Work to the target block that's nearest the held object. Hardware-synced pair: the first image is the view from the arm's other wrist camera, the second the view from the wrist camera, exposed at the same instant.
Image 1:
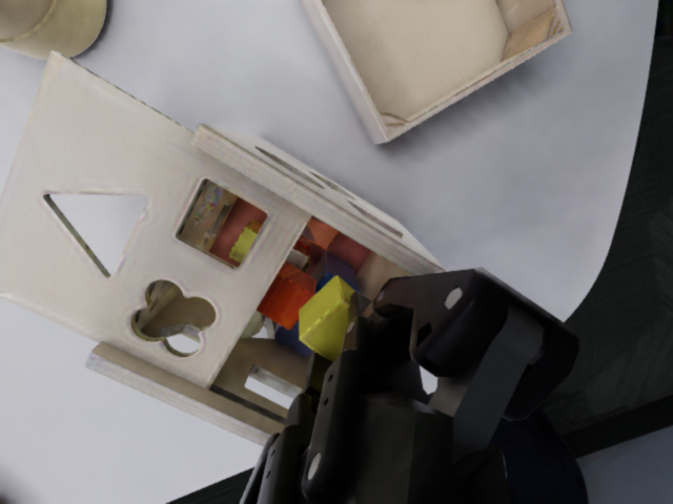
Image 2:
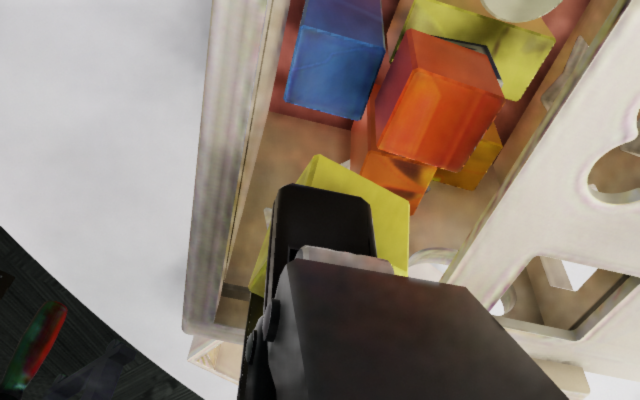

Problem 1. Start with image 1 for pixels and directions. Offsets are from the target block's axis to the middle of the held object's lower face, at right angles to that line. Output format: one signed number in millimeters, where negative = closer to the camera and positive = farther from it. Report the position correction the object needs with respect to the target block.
16.5
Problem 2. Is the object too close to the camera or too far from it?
Too close
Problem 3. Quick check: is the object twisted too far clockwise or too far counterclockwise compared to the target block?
clockwise
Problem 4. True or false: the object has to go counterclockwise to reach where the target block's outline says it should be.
True.
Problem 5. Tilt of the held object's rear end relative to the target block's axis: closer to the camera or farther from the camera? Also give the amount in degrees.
4 degrees farther
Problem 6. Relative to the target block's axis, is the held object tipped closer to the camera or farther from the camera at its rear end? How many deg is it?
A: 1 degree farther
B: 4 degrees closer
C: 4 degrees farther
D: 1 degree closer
C
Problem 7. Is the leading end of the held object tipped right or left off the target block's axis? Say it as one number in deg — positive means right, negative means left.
-4
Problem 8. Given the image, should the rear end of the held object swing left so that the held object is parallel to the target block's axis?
yes
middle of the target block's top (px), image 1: (332, 299)
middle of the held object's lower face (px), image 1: (336, 308)
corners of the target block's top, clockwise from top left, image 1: (325, 272), (361, 293), (338, 324), (303, 305)
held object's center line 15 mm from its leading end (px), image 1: (339, 322)
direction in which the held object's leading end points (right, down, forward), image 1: [-0.11, -0.34, 0.93]
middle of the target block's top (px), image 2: (332, 77)
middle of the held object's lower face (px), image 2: (337, 211)
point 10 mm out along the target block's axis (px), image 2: (331, 91)
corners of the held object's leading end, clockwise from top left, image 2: (316, 149), (412, 201), (355, 263), (270, 220)
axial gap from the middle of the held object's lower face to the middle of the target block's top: 49.7 mm
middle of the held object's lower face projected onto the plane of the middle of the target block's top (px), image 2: (342, 118)
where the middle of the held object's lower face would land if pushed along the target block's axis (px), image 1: (334, 277)
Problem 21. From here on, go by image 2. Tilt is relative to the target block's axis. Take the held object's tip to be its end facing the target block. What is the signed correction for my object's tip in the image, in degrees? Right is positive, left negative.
-5°
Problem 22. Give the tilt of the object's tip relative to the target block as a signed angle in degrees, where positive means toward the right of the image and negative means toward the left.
+5°
